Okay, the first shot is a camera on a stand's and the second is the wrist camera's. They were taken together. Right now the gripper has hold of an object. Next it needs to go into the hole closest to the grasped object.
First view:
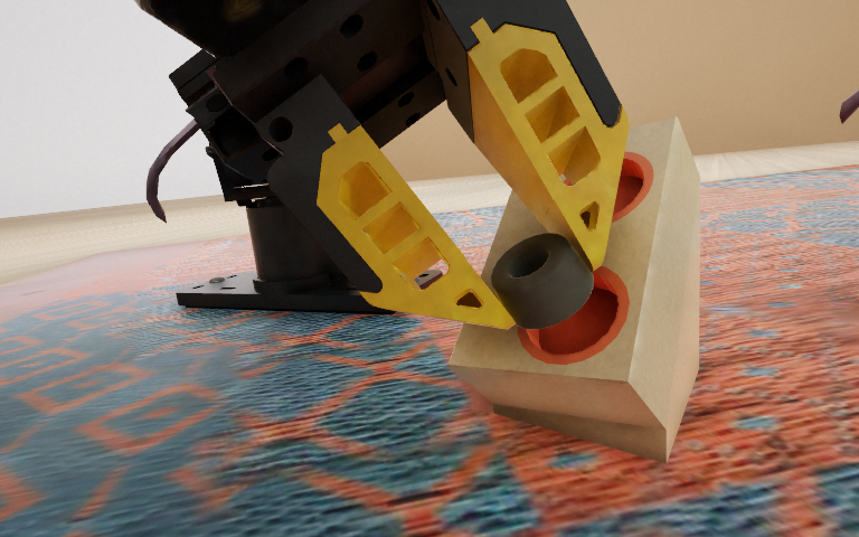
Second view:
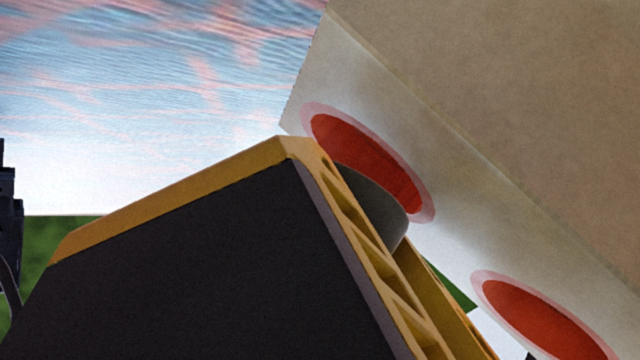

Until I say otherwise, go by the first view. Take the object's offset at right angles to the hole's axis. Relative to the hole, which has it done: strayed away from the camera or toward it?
away

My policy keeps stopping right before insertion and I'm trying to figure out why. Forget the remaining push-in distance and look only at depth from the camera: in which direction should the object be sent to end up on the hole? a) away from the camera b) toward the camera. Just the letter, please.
b

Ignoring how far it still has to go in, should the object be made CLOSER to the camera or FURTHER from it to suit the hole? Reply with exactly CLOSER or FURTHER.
CLOSER

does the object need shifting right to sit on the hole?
yes

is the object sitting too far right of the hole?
no

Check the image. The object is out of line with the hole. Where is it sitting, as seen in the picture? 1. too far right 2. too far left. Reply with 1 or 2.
2

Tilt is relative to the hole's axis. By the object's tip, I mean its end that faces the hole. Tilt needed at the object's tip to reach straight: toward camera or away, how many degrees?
Away, 11°
